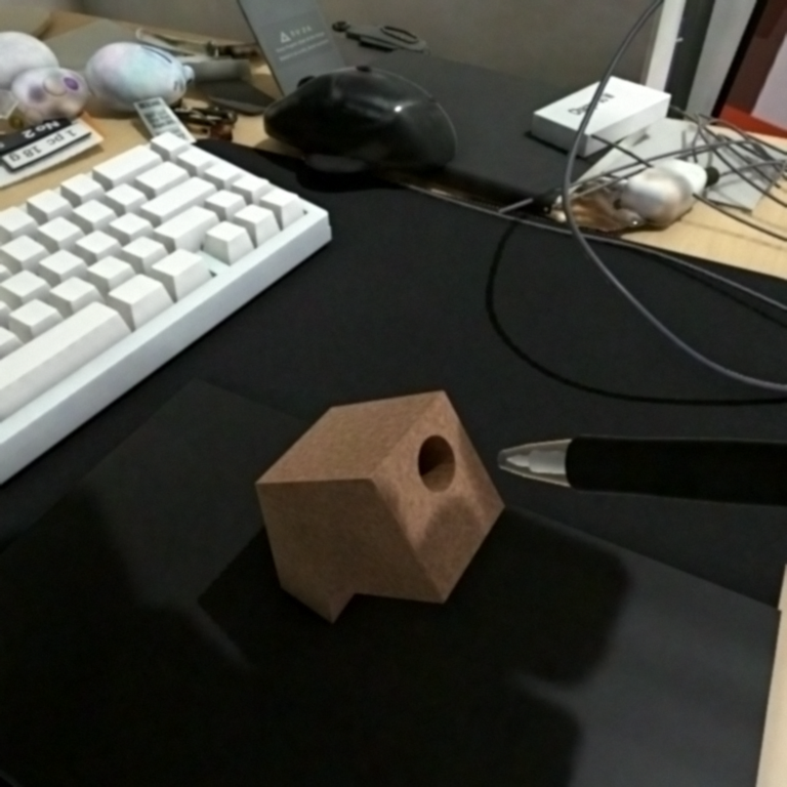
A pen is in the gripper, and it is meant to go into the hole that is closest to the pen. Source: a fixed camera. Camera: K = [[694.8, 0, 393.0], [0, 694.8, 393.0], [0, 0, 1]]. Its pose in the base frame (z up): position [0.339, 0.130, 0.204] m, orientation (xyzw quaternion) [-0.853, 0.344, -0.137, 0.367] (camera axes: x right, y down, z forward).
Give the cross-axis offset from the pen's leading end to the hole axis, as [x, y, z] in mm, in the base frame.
[0.2, -0.1, -0.3]
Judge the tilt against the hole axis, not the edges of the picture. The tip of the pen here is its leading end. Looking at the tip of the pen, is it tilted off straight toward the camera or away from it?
Toward
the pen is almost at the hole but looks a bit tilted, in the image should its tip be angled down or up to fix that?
its tip should be angled down.
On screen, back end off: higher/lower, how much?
Lower, 6°
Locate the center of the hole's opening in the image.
[437, 463]
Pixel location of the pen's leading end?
[501, 459]
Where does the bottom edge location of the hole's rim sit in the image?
[439, 493]
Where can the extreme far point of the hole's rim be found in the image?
[455, 462]
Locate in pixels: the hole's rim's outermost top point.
[435, 434]
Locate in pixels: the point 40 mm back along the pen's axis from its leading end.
[698, 469]
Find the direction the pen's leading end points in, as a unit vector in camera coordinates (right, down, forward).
[-0.77, 0.01, 0.64]
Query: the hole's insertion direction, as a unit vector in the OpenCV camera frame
[-0.72, 0.11, 0.68]
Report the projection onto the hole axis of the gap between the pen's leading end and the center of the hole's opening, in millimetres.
18.3 mm
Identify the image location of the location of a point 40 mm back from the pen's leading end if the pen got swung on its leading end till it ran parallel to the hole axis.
[691, 447]
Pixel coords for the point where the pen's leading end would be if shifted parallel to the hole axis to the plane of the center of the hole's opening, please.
[436, 463]
